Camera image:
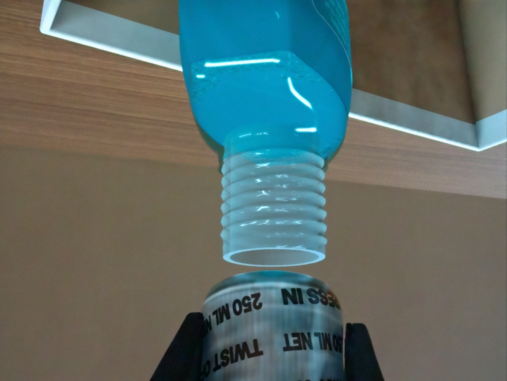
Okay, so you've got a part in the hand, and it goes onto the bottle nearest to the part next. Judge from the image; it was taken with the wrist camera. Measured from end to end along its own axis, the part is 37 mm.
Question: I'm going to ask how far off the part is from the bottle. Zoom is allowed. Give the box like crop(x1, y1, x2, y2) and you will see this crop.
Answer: crop(160, 160, 370, 370)
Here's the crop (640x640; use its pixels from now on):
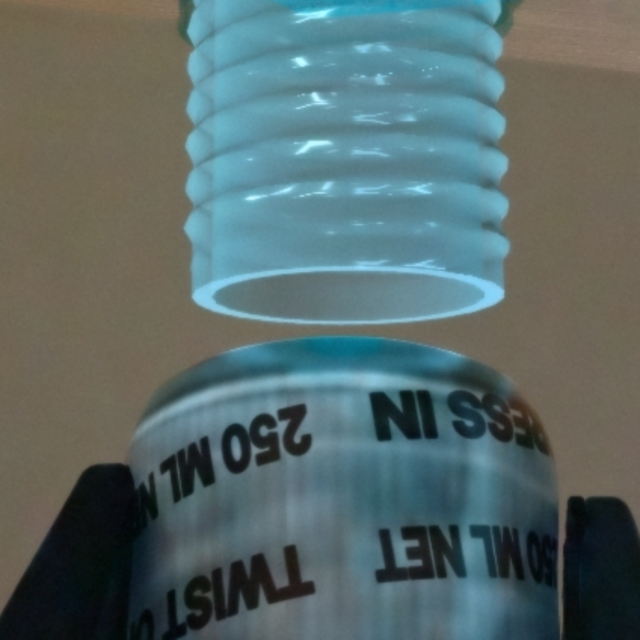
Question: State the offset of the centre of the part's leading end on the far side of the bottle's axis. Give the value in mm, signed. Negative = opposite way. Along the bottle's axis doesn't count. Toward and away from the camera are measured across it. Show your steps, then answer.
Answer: Leading end at (339, 417), bottle at (348, 297)
Gap along the axis ≈ 8.0 mm
Pushed straight on, it lands at (337, 315)
Its miss has a component of 17.3 px farther from the camera
Scale that way ≈ 2.33 px/mm
Offset = 17.3 / 2.33 = 7.4 mm
Answer: 7.4
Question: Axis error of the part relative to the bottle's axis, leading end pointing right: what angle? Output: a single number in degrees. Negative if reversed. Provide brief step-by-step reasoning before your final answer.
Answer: Leading end at (339, 417)
10 mm back along its center line: (340, 542)
If it were straight, that would be at (341, 549)
The difference has a component of 0.8 px left
At about 13.19 px/mm, that's 0.8 / 13.19 = 0.1 mm
Its back end leans asin(0.1 / 10) = 1° that way, so its leading end points right
Answer: 1
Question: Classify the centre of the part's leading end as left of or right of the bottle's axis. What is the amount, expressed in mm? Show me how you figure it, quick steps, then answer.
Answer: Leading end at (339, 417), bottle at (348, 297)
Gap along the axis ≈ 8.0 mm
Pushed straight on, it lands at (337, 315)
Its miss has a component of 10.4 px left
Scale that way ≈ 12.89 px/mm
Offset = 10.4 / 12.89 = 0.8 mm
Answer: 0.8 mm left
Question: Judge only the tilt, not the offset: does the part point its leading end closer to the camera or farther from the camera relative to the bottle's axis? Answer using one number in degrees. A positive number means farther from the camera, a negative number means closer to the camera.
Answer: 16
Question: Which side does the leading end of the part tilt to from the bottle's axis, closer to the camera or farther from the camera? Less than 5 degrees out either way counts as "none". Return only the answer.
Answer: Farther
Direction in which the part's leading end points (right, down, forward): [0.01, -0.83, 0.55]
